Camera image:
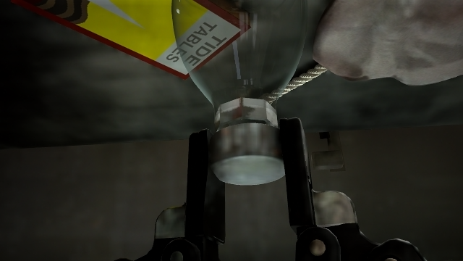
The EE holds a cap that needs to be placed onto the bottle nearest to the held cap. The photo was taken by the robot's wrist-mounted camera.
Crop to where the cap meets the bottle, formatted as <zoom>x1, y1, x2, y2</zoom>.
<zoom>180, 60, 310, 190</zoom>
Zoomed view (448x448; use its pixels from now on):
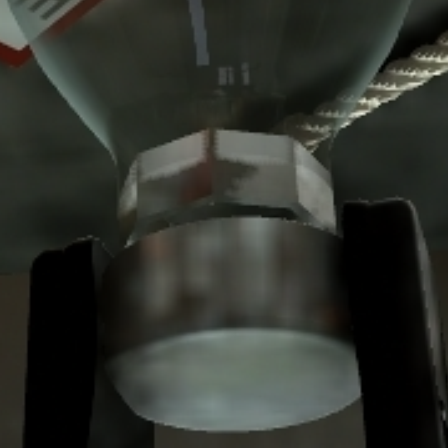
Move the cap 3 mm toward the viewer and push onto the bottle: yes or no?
No. That move goes the wrong way. Move the cap 3 mm away from the viewer. Then guide it straight on.
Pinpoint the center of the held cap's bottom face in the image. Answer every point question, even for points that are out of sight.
(235, 284)
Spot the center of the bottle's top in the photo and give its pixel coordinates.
(226, 248)
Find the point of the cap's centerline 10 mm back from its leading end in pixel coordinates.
(239, 368)
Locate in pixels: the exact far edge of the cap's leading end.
(237, 341)
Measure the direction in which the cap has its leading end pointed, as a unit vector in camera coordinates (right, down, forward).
[-0.02, -0.87, 0.49]
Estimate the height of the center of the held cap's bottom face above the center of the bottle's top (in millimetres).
6 mm
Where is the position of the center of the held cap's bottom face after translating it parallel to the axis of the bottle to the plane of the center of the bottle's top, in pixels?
(232, 236)
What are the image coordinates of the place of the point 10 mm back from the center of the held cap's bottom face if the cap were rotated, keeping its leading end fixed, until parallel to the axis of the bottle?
(239, 369)
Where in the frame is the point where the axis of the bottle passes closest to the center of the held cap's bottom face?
(229, 295)
